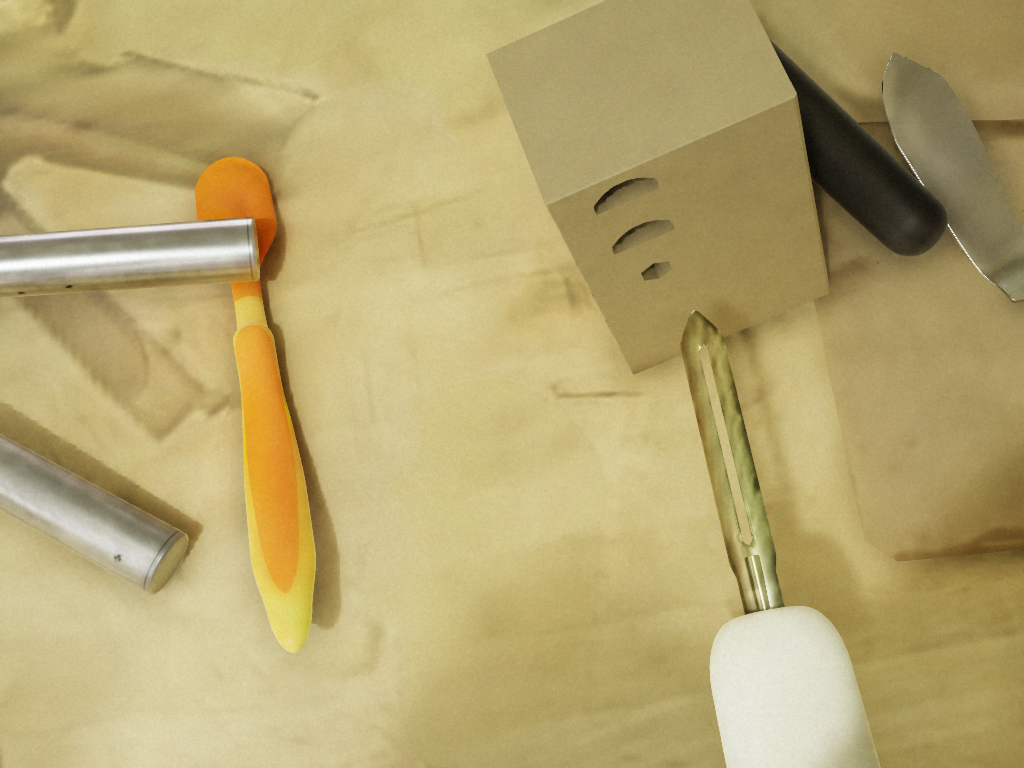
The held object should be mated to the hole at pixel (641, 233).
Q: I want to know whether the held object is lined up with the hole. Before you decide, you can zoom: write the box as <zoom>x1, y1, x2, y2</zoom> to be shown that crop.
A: <zoom>490, 90, 880, 480</zoom>
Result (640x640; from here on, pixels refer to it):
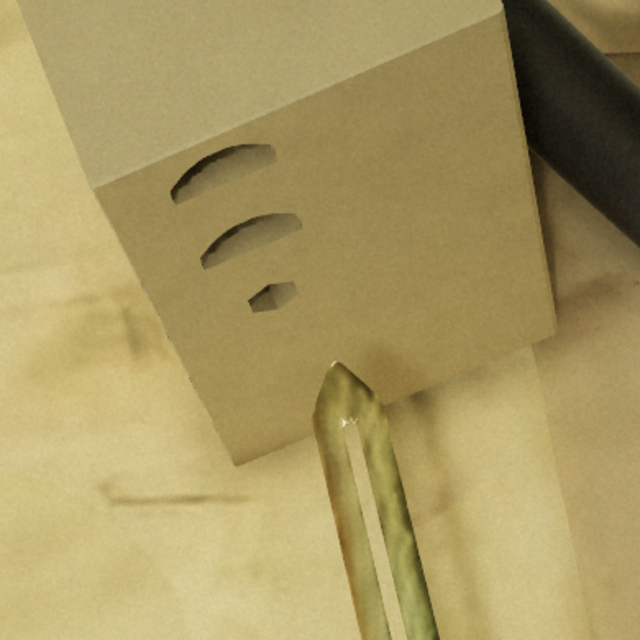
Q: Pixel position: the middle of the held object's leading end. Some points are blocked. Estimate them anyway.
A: [334, 362]
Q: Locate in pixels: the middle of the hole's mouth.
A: [248, 236]
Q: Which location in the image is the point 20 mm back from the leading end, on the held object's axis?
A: [365, 497]
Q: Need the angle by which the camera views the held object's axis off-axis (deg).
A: 66
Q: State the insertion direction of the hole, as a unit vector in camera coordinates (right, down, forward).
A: [-0.30, -0.85, 0.44]
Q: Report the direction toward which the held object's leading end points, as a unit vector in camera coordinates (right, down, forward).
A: [-0.16, -0.91, 0.39]
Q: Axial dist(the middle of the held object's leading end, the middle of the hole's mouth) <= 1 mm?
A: No
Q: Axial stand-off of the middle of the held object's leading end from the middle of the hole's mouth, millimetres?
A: 27 mm
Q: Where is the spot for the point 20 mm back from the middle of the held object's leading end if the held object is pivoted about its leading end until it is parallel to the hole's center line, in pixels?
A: [389, 488]
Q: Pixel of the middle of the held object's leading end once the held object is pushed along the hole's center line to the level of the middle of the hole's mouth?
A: [265, 201]
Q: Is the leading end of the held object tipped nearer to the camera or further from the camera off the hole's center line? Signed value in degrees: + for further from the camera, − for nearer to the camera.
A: -1
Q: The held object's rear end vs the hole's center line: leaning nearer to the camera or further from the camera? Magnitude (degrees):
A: 1 degree further
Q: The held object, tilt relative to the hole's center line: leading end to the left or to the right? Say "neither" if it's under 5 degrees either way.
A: Right
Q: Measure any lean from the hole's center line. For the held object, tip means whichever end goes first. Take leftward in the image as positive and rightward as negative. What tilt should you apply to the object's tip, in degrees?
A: 9°
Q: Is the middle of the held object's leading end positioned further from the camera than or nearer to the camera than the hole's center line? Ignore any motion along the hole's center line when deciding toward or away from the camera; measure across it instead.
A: Nearer
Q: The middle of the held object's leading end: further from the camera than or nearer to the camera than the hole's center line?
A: Nearer
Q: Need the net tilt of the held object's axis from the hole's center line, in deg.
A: 9
